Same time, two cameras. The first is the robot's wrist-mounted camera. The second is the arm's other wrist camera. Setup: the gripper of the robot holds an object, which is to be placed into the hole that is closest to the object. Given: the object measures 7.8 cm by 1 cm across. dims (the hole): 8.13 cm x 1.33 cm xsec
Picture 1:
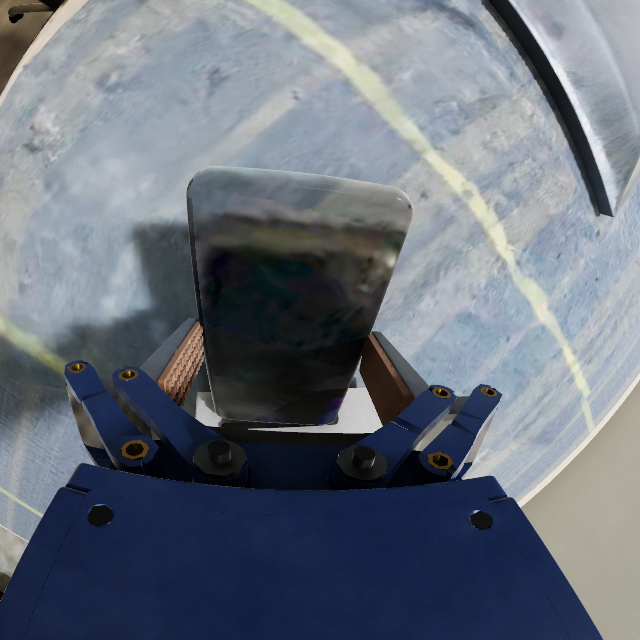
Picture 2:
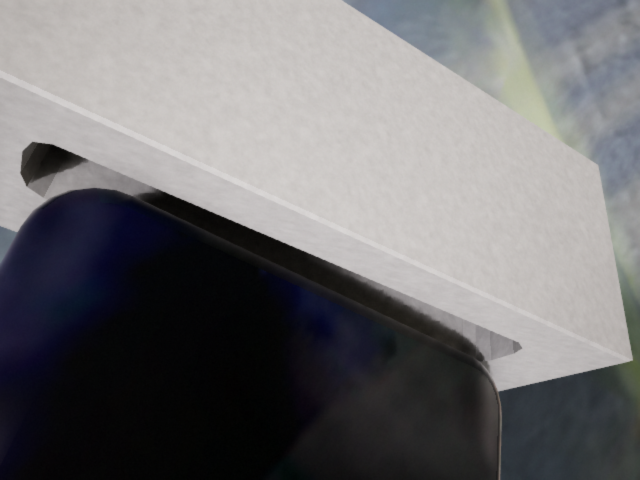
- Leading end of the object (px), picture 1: [275, 418]
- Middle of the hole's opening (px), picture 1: [278, 418]
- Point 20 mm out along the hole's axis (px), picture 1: [280, 405]
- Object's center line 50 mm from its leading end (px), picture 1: [279, 374]
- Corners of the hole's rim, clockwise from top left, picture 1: [217, 410], [336, 406], [339, 424], [217, 428]
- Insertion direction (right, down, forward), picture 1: [-0.16, 0.65, 0.75]
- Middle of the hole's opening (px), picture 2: [305, 277]
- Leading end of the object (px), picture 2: [317, 290]
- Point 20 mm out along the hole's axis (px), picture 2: [280, 411]
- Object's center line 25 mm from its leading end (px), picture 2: [279, 467]
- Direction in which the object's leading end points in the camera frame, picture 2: [0.19, -0.86, 0.47]
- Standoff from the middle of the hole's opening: 0.0014 m
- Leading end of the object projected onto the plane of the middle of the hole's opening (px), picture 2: [318, 282]
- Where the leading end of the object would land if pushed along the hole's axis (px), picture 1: [275, 418]

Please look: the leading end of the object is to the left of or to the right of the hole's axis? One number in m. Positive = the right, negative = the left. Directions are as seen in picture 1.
-0.0021

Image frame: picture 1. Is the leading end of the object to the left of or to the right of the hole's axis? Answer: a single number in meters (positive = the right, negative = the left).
-0.0021

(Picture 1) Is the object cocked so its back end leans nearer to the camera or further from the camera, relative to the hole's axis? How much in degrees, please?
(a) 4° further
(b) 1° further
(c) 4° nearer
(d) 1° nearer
a

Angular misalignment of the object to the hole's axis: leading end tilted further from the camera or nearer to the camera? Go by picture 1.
Nearer

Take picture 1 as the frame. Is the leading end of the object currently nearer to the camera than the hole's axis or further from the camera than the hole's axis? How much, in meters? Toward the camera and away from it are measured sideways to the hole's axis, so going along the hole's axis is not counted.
Nearer, 0.0005 m

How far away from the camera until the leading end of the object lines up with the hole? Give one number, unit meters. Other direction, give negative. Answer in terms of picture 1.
0.0005

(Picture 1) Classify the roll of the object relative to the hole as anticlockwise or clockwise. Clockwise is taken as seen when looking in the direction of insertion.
Clockwise

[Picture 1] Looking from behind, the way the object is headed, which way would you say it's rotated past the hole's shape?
Clockwise.
